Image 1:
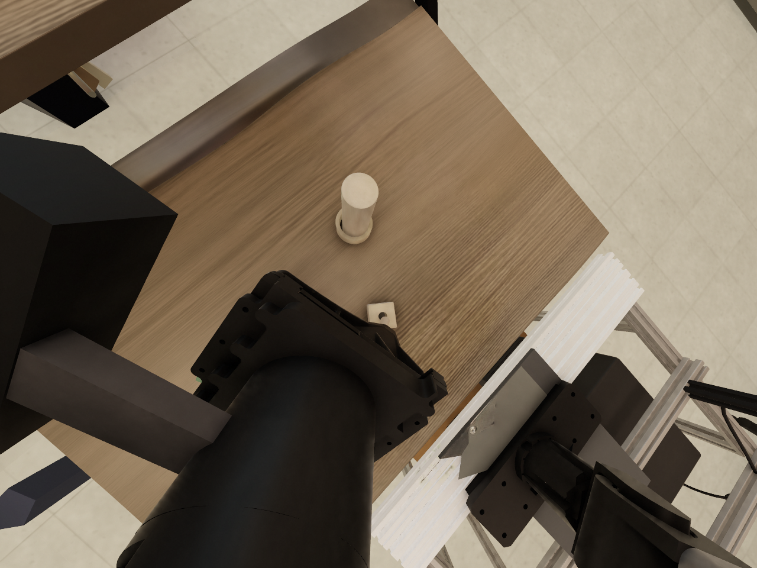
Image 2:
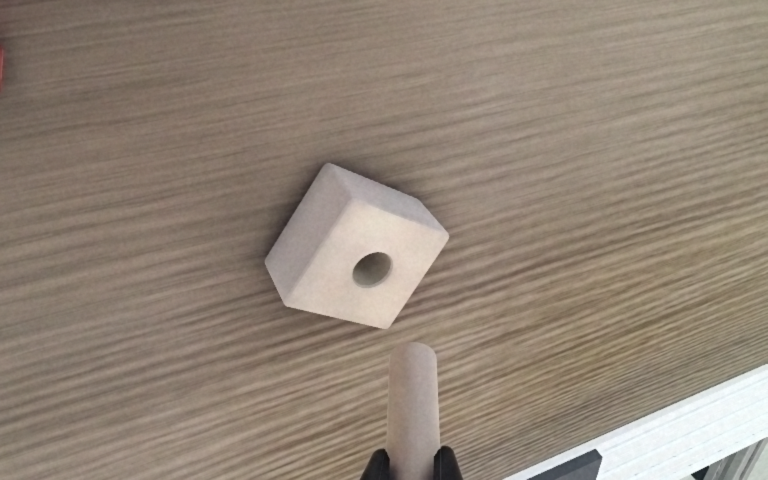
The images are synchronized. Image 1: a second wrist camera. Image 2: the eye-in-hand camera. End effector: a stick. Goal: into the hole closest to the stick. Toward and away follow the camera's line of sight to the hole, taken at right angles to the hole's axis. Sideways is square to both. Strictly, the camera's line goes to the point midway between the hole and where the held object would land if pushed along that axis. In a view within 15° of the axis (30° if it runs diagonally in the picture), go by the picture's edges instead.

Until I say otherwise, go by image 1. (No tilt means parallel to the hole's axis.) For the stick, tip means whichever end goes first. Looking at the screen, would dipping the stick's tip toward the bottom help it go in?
Yes
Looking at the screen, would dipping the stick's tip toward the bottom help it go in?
Yes
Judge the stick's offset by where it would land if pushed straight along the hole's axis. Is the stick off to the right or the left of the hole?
It's off to the left.
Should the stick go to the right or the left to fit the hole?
It should go to the right.
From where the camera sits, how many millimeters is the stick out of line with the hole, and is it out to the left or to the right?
2.2 mm, to the left
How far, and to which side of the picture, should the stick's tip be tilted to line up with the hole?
18° to the left
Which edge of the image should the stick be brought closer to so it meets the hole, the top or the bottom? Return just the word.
top
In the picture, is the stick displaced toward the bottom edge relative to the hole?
Yes
